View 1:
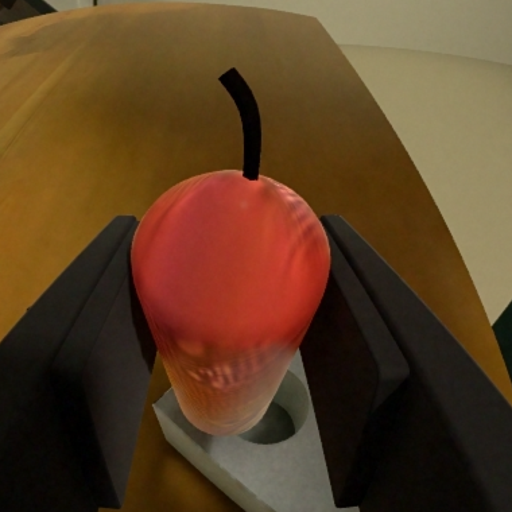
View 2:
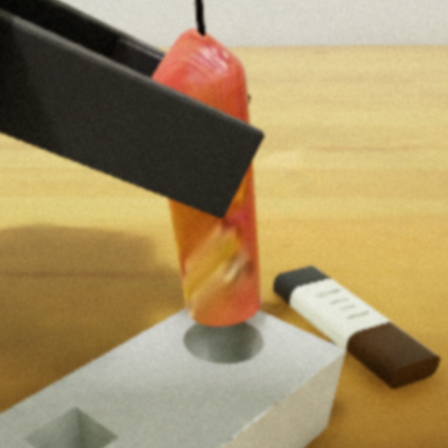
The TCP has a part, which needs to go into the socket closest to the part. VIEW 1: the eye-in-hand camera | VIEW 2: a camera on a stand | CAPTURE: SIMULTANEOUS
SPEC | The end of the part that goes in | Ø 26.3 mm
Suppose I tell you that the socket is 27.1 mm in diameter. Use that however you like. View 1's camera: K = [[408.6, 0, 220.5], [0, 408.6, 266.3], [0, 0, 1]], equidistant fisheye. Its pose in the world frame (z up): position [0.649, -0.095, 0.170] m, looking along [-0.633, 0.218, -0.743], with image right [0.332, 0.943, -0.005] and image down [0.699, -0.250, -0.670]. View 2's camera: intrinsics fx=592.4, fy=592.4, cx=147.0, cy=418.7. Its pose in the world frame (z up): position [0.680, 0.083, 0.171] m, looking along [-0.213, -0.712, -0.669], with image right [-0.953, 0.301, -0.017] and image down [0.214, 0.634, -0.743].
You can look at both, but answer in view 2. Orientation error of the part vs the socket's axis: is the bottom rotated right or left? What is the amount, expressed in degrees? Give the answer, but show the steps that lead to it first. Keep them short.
Bottom at (224, 305)
50 mm back along its center line: (207, 157)
If it were straight, that would be at (236, 154)
The difference has a component of 28.3 px left
At about 3.48 px/mm, that's 28.3 / 3.48 = 8.1 mm
Its top leans asin(8.1 / 50) = 9° that way, so its bottom points right
Answer: 9° right

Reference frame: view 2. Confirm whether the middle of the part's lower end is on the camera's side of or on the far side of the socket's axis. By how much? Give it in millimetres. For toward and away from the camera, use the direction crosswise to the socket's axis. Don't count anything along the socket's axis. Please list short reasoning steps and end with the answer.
View 2: bottom at (224, 305), socket at (223, 339)
View 1: bottom at (224, 391), socket at (264, 401)
Let g be the gap along the axis, d the offset away from view 2's camera, and s the offset to the right in view 2
s ≈ -0.6 mm
In view 2 it looks 11.7 mm out along the axis: 0.83 g + 0.56 d = 11.7
In view 1 it looks -11.7 mm across the axis (right is positive): -0.99 d - 0.14 s = -11.7
Solving: g = 6.1 mm, d = 11.9 mm
Answer: 11.9 mm to the far side
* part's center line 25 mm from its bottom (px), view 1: (224, 363)
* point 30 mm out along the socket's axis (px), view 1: (275, 351)
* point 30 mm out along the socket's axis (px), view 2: (230, 257)
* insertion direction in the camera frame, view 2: [0.02, 0.74, 0.67]
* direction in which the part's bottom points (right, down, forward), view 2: [0.18, 0.73, 0.66]
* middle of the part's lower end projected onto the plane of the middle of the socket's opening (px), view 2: (223, 320)
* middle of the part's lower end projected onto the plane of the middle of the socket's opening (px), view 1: (224, 400)

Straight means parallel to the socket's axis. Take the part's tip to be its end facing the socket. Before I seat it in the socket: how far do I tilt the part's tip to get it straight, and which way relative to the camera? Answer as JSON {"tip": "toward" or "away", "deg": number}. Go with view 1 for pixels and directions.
{"tip": "toward", "deg": 9}

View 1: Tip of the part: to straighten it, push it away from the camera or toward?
Toward
